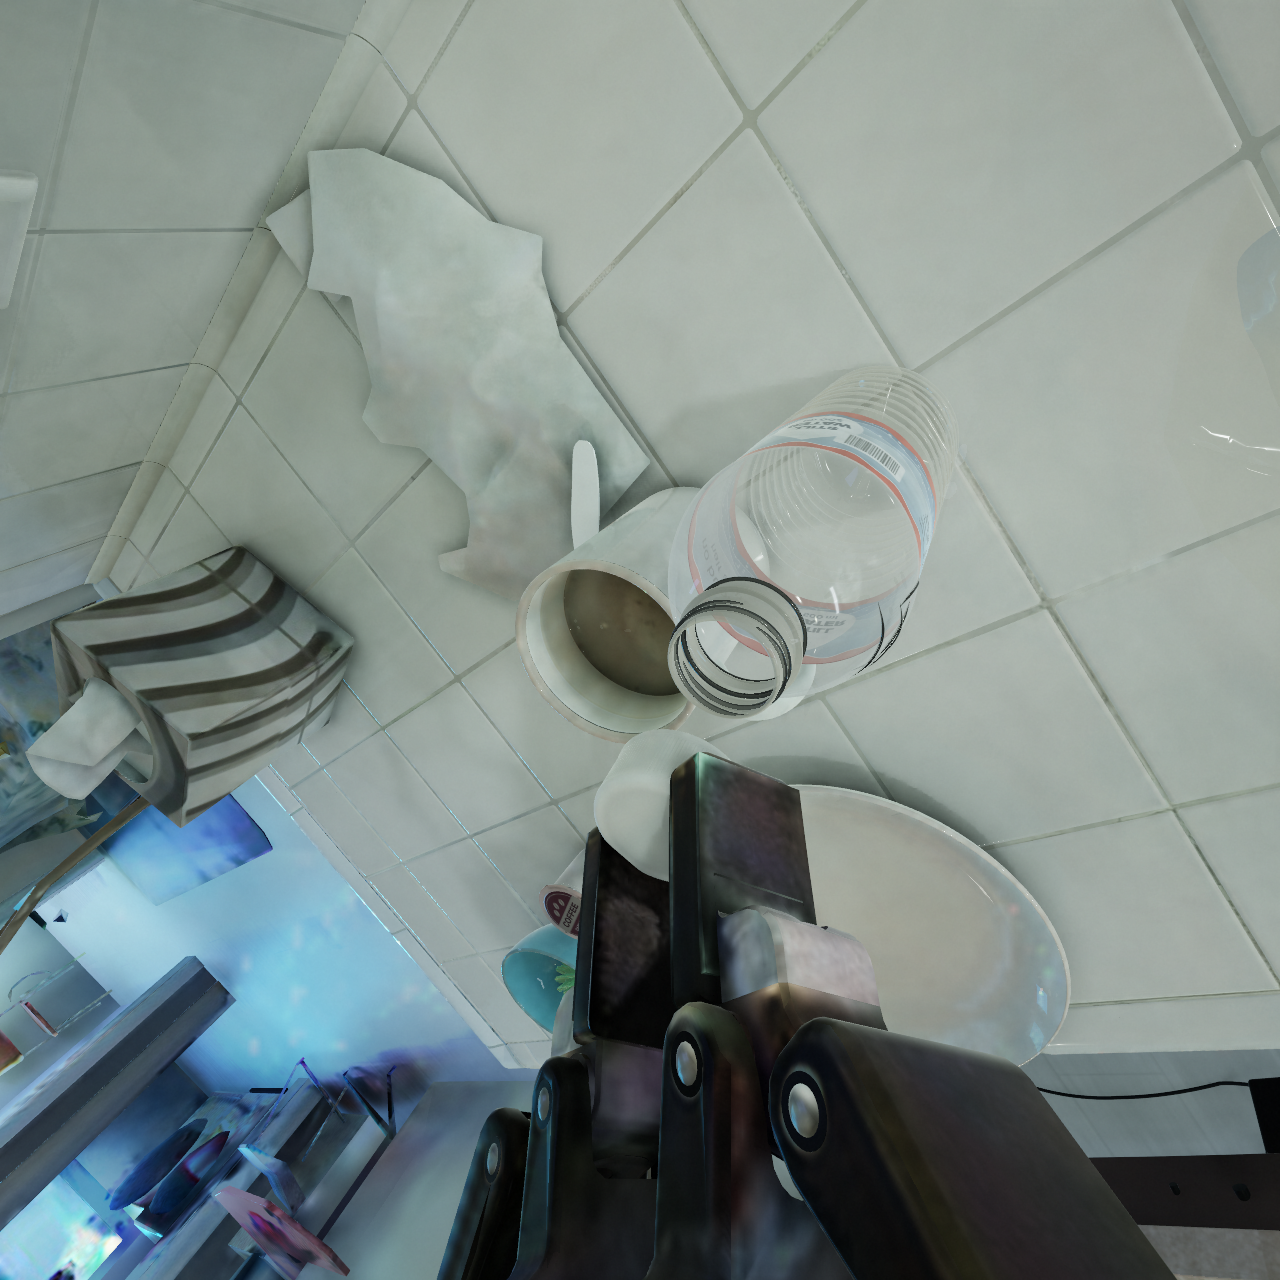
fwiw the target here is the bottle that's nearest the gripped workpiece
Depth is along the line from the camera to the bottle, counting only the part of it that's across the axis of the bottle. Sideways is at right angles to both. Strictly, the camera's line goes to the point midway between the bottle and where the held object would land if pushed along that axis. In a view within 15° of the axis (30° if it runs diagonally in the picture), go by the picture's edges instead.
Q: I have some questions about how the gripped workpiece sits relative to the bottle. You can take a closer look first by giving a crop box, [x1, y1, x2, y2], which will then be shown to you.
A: [520, 570, 860, 910]
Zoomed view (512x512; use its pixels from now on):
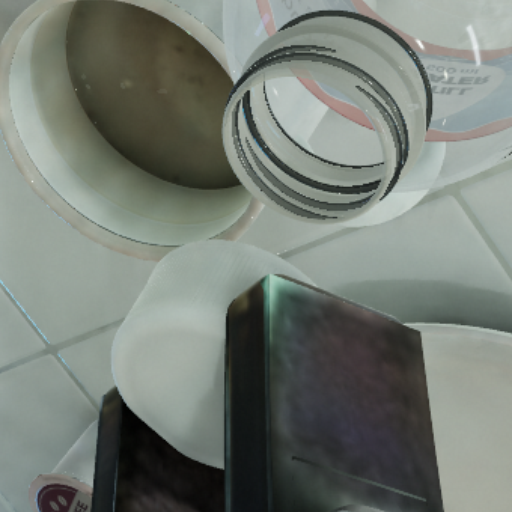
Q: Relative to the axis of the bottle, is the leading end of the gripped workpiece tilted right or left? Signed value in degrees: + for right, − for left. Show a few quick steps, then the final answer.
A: Leading end at (244, 322)
10 mm back along its center line: (214, 379)
If it were straight, that would be at (211, 375)
The difference has a component of 4.9 px right
At about 8.71 px/mm, that's 4.9 / 8.71 = 0.6 mm
Its rear end leans asin(0.6 / 10) = 3° that way, so its leading end points left
Answer: -3
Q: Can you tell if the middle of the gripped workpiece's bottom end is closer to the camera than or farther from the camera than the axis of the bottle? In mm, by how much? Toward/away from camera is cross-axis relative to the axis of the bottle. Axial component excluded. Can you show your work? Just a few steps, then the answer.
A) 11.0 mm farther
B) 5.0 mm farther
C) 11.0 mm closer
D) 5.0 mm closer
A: Leading end at (244, 322), bottle at (302, 151)
Gap along the axis ≈ 21.6 mm
Pushed straight on, it lands at (303, 227)
Its miss has a component of 63.3 px farther from the camera
Scale that way ≈ 5.73 px/mm
Offset = 63.3 / 5.73 = 11.0 mm
Answer: A
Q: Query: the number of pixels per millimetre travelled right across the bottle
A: 7.5
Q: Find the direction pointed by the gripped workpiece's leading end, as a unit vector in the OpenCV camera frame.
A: [0.39, -0.51, 0.77]
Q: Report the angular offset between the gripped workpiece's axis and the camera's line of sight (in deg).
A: 48°
